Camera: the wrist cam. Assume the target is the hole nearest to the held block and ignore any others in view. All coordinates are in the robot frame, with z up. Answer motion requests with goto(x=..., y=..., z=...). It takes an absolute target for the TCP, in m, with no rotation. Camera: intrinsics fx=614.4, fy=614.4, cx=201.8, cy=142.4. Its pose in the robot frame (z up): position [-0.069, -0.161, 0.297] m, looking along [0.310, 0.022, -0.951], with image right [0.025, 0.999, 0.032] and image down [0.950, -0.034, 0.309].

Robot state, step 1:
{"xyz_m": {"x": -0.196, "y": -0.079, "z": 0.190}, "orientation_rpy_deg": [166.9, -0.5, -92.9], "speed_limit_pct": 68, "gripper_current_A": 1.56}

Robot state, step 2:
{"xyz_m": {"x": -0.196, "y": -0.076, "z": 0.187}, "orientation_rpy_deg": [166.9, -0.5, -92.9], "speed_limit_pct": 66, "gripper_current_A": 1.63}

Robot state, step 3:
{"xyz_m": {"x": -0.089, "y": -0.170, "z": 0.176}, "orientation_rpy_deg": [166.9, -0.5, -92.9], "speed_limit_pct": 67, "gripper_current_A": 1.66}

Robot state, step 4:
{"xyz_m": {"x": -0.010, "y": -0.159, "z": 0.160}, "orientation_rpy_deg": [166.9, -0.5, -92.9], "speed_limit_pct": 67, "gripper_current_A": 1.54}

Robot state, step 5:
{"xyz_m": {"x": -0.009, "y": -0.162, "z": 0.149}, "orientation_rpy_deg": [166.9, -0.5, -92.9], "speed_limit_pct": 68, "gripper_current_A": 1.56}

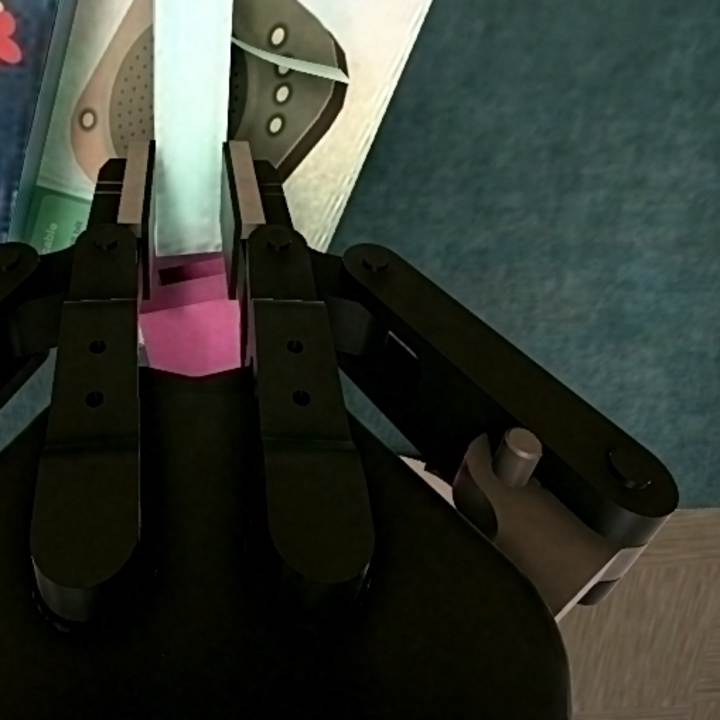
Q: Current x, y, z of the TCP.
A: {"x": -0.009, "y": -0.162, "z": 0.149}
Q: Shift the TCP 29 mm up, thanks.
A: goto(x=-0.009, y=-0.162, z=0.178)
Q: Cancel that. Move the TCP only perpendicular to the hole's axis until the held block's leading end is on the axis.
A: goto(x=-0.009, y=-0.162, z=0.151)
